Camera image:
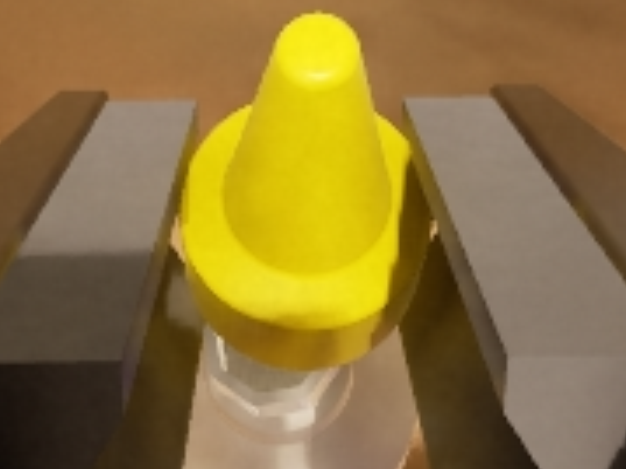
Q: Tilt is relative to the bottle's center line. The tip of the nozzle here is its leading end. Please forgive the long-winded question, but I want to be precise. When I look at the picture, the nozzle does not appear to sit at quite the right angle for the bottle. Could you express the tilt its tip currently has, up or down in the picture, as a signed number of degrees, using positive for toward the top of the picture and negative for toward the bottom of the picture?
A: -7°
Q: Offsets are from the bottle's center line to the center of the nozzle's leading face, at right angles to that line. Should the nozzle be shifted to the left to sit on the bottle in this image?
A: Yes
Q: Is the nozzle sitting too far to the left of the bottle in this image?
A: No
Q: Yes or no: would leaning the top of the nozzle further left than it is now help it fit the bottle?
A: yes
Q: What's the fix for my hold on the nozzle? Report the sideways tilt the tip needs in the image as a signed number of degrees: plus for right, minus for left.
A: 4°
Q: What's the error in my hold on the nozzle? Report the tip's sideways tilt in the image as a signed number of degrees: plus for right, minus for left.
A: -4°
